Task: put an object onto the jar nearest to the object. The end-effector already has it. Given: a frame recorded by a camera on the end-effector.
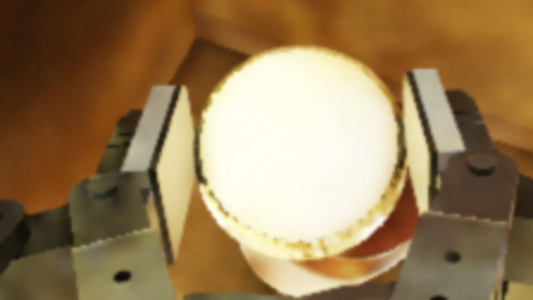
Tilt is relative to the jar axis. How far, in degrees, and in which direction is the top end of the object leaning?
14° to the left

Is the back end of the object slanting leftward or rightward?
It slants leftward.

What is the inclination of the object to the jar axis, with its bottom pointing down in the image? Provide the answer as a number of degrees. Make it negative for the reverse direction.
0

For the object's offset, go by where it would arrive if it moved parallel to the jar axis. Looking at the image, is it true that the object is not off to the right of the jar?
Yes

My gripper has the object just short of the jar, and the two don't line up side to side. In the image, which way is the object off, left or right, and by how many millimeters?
Left, 17.9 mm

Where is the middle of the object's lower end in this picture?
(301, 154)

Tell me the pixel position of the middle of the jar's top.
(363, 167)

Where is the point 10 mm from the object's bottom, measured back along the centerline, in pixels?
(299, 141)

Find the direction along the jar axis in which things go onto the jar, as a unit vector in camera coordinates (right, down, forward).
[-0.20, 0.34, 0.92]

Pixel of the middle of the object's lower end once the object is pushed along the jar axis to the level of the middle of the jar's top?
(295, 164)

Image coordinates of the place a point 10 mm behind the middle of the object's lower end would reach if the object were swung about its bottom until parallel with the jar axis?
(309, 142)
